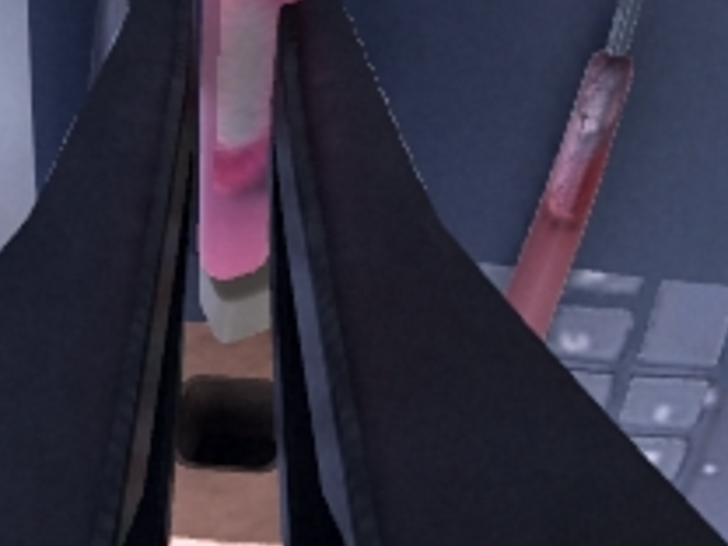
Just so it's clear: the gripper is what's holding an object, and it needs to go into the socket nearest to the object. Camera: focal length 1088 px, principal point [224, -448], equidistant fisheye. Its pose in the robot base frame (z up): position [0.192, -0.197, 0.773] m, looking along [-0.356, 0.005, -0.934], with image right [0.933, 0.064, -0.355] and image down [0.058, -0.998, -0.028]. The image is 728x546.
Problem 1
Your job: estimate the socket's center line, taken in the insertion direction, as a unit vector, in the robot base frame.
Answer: [-0.08, -0.88, -0.48]
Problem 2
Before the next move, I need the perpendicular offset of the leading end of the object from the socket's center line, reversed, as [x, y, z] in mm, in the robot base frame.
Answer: [3.1, -7.1, 12.6]
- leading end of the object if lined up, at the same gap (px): [224, 394]
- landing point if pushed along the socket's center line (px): [241, 344]
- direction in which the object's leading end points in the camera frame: [-0.02, 0.84, 0.54]
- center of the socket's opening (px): [228, 423]
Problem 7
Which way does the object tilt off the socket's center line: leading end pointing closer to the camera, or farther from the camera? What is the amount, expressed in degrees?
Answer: farther, 4.9 degrees
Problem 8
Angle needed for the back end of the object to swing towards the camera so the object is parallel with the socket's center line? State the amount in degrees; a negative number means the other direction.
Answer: -4.9
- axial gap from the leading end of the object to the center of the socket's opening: 16.6 mm
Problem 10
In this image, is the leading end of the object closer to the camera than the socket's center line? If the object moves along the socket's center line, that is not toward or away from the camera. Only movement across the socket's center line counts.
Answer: no
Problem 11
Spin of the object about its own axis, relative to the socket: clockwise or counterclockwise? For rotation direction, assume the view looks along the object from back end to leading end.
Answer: counterclockwise
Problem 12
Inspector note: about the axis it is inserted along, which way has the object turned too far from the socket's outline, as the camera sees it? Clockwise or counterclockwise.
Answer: counterclockwise
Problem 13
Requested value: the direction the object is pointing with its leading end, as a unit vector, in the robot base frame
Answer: [-0.16, -0.84, -0.52]
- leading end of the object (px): [238, 310]
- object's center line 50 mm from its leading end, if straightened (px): [226, 157]
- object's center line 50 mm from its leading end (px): [249, 187]
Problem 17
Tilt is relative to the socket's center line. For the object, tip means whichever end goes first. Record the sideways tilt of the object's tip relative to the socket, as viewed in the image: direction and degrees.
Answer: Left, 2.6°
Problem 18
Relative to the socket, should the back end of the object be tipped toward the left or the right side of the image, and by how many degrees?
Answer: Toward the left side, 2.6 degrees
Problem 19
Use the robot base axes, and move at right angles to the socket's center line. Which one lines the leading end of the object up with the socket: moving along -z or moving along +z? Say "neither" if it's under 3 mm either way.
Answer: +z
